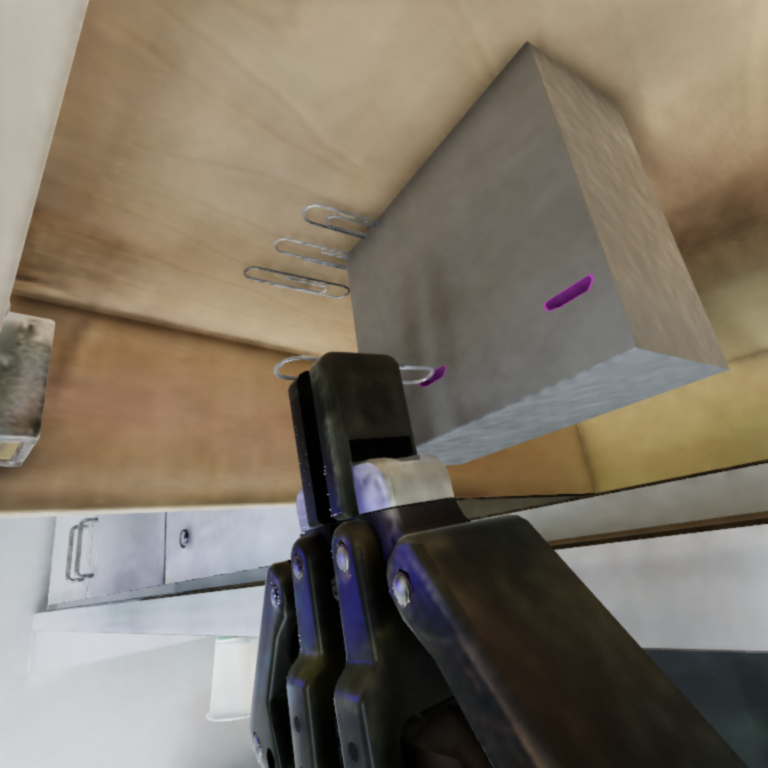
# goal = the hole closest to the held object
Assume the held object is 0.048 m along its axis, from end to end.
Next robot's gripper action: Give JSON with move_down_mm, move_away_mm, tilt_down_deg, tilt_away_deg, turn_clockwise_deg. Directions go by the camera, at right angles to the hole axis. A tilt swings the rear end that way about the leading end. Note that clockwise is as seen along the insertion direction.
{"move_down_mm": 0.4, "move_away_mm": 0.4, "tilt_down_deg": -3, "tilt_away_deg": 1, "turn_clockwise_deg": 0}

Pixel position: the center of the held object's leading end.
[431, 376]

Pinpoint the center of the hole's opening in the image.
[432, 377]

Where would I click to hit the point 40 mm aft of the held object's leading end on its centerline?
[305, 371]

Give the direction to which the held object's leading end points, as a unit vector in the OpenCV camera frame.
[0.83, 0.02, 0.56]

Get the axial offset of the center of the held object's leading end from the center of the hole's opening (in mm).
0.8 mm

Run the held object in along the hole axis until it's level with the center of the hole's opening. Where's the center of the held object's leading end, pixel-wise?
[433, 376]

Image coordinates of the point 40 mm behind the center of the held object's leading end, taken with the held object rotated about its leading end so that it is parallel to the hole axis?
[304, 361]
